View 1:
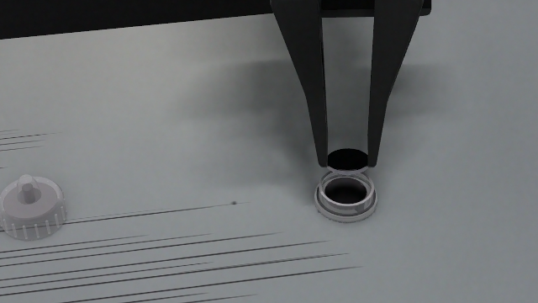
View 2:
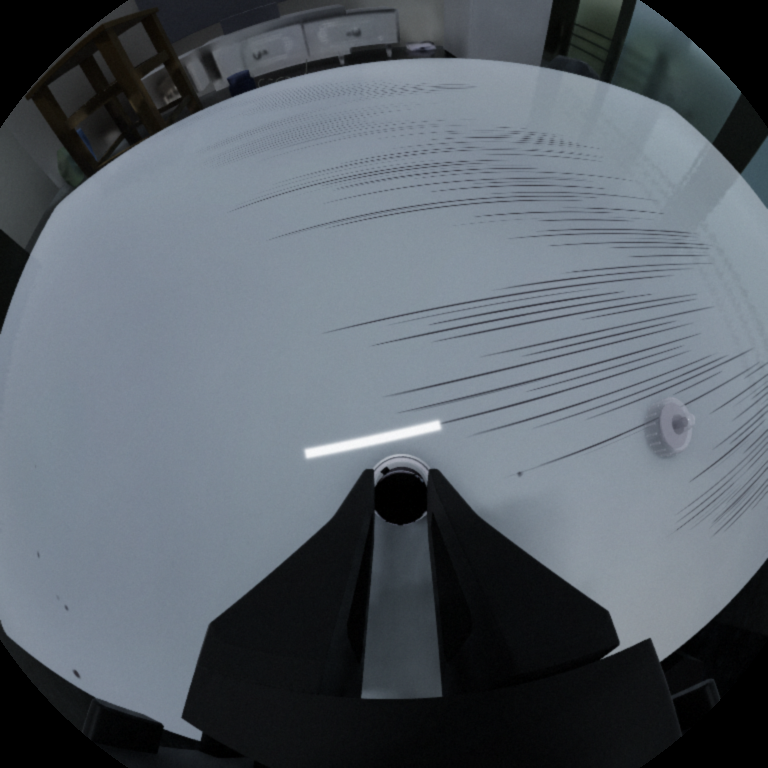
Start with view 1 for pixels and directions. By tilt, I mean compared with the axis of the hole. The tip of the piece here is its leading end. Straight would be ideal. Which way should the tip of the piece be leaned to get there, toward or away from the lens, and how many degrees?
Away from the lens, 12°

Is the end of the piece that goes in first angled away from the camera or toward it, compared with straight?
toward

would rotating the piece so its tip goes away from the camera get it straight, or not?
yes

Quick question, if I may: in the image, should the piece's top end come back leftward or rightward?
It should come back 3° rightward.

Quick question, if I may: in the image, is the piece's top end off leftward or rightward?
It is off 3° leftward.

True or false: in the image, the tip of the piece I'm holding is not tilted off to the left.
True

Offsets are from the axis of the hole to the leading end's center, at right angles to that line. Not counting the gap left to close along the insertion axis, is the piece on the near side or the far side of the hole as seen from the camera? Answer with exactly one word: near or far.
far

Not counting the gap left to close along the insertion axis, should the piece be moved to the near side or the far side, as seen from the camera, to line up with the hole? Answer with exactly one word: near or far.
near

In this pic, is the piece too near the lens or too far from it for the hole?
Too far
